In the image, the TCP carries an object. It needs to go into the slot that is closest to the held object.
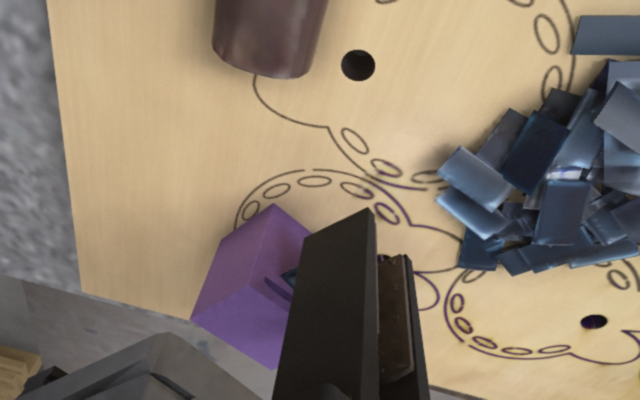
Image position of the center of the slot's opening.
(282, 293)

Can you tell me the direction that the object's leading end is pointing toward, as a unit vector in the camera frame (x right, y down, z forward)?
[-0.80, 0.48, 0.35]

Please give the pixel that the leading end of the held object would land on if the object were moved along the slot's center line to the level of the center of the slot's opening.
(291, 289)

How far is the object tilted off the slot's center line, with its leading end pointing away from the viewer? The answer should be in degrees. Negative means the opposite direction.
-13

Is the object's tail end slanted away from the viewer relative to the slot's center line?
yes

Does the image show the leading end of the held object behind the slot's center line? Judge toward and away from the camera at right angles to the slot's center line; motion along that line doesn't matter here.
yes
